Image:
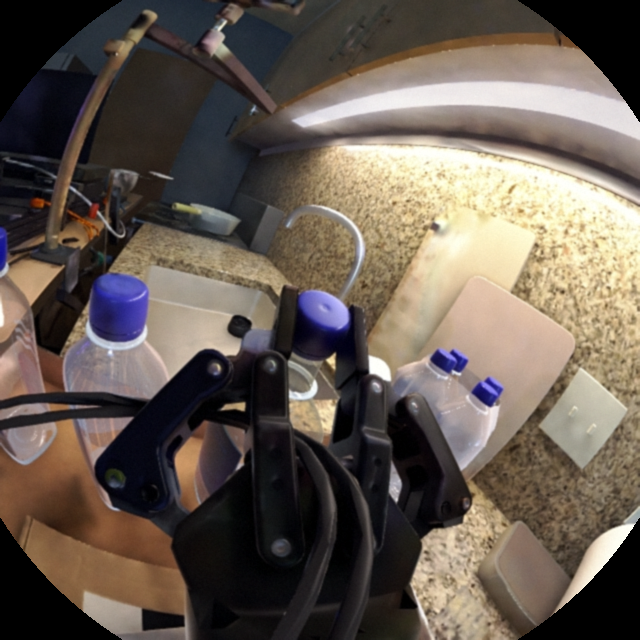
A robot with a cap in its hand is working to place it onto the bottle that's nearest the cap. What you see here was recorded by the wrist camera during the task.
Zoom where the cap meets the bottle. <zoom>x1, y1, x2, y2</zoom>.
<zoom>260, 280, 380, 400</zoom>
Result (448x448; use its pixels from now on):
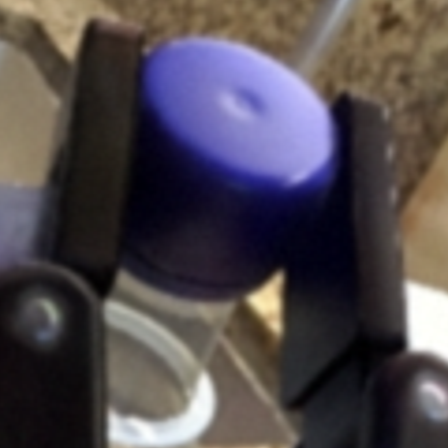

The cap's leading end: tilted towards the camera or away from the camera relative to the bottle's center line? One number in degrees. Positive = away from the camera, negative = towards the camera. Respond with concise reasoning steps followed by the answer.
If it were straight, the cap would be seen about 67° from end-on
It's seen about 47° from end-on
Its back end leans 67 - 47 = 20° towards the camera, so its leading end points away from the camera
So: 20

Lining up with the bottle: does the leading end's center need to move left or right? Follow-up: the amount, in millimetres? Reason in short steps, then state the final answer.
Leading end at [182, 219], bottle at [163, 265]
Gap along the axis ≈ 7.7 mm
Pushed straight on, it lands at [159, 264]
Its miss has a component of 3.6 px left
Scale that way ≈ 7.16 px/mm
Offset = 3.6 / 7.16 = 0.5 mm
So: Right, 0.5 mm

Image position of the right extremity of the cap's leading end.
[278, 269]
